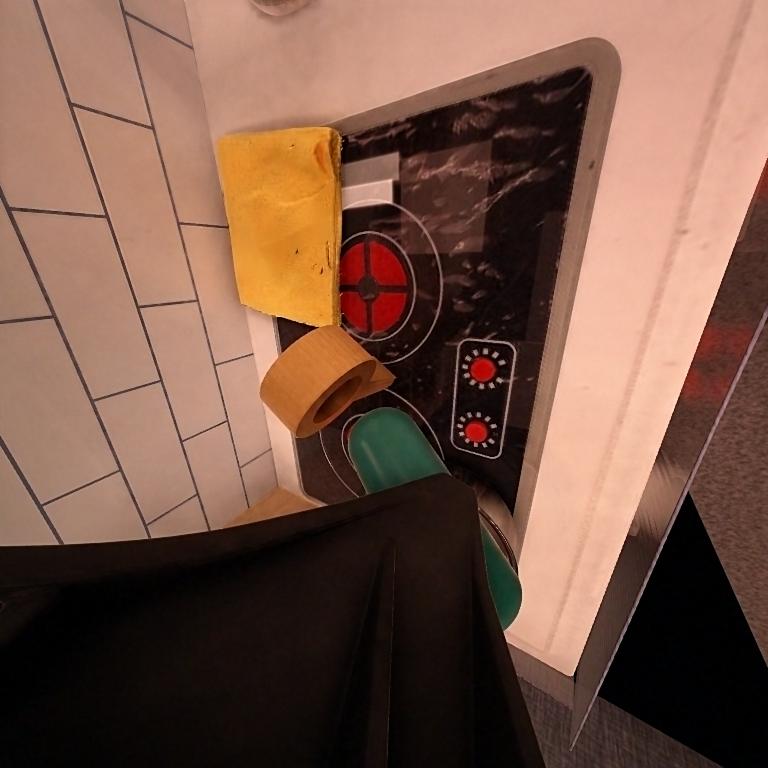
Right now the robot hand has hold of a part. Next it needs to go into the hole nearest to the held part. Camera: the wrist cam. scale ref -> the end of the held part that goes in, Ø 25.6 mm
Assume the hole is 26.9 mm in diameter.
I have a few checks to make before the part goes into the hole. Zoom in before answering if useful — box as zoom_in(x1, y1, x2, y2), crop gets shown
zoom_in(270, 280, 500, 510)
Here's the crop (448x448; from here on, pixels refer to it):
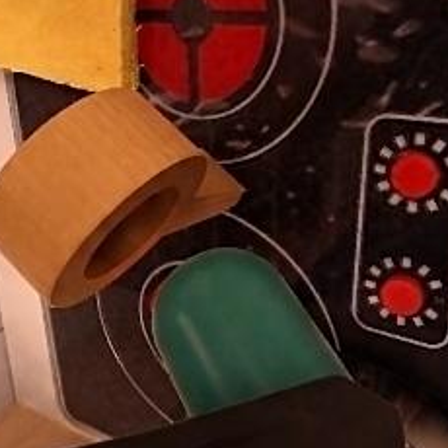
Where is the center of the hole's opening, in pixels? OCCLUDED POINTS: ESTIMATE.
(134, 233)
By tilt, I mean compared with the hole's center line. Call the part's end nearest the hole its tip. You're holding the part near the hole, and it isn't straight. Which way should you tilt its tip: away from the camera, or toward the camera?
toward
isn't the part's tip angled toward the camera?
no
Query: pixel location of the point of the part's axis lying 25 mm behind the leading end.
(264, 384)
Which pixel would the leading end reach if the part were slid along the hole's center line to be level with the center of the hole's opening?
(134, 208)
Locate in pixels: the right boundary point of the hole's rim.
(179, 188)
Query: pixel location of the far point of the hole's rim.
(144, 243)
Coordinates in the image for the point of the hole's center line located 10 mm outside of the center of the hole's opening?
(167, 266)
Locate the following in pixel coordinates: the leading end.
(191, 264)
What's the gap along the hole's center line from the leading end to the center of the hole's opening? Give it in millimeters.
15.1 mm
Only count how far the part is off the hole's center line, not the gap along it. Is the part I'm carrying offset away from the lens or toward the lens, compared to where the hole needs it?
It's offset toward the lens.
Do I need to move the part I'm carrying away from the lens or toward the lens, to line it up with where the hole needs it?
I need to move it away from the lens.
